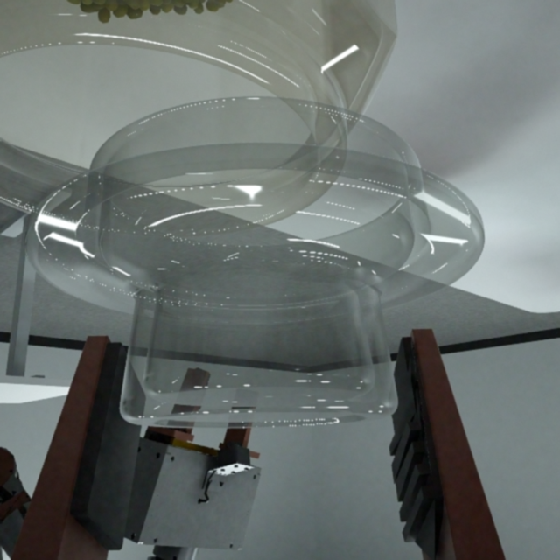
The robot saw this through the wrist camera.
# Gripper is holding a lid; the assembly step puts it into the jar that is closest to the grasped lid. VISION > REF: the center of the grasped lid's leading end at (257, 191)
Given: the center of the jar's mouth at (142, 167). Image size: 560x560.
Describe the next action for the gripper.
Shift the lid 27.3 mm to the left. Then slide it straight in.

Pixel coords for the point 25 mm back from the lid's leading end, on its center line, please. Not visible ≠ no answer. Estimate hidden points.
(258, 290)

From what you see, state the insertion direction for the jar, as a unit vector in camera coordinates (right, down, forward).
[-0.02, -0.96, 0.28]

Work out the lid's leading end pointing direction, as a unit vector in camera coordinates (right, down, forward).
[-0.02, -0.95, 0.30]

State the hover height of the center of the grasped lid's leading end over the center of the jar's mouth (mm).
4.8 mm

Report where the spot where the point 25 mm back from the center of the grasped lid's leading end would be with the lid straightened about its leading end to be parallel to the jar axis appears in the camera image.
(258, 290)

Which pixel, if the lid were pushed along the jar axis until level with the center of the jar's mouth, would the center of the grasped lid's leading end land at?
(257, 173)

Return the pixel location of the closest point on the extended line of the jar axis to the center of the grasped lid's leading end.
(141, 185)

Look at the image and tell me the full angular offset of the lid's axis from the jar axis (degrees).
1 degree
